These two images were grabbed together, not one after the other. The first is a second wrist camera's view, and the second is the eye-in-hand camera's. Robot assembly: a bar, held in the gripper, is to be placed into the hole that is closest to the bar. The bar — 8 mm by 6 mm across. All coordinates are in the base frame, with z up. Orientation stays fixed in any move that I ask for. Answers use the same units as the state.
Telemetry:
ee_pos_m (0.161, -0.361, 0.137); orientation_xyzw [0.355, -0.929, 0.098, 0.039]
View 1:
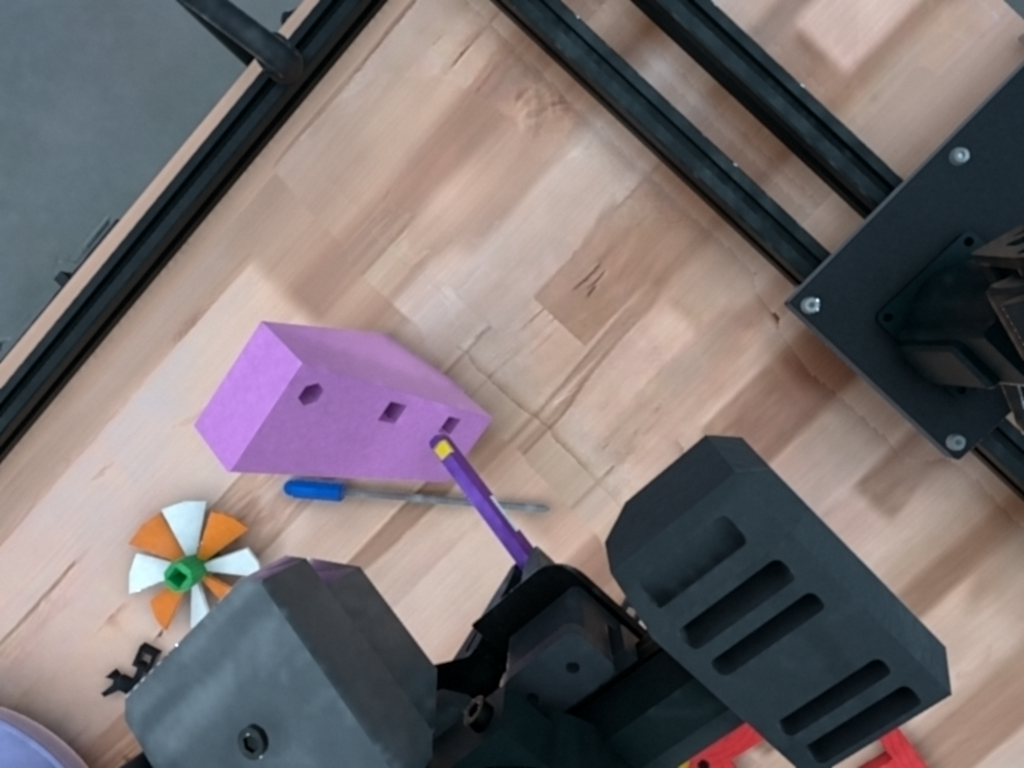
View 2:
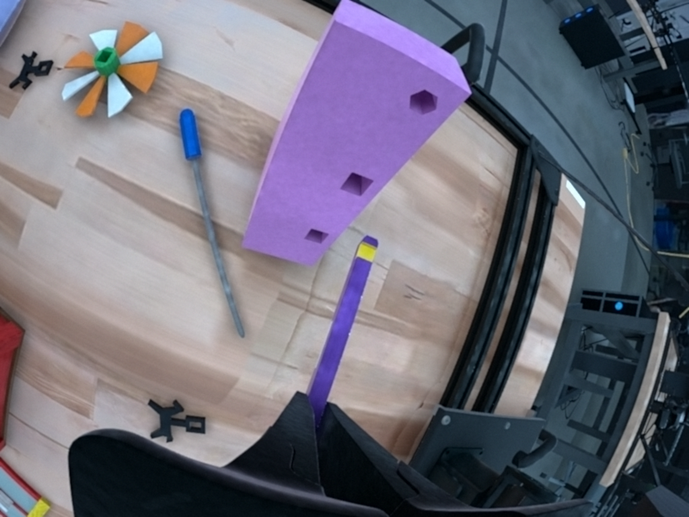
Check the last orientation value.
[0.355, -0.929, 0.098, 0.039]
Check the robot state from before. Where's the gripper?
(0.161, -0.361, 0.137)
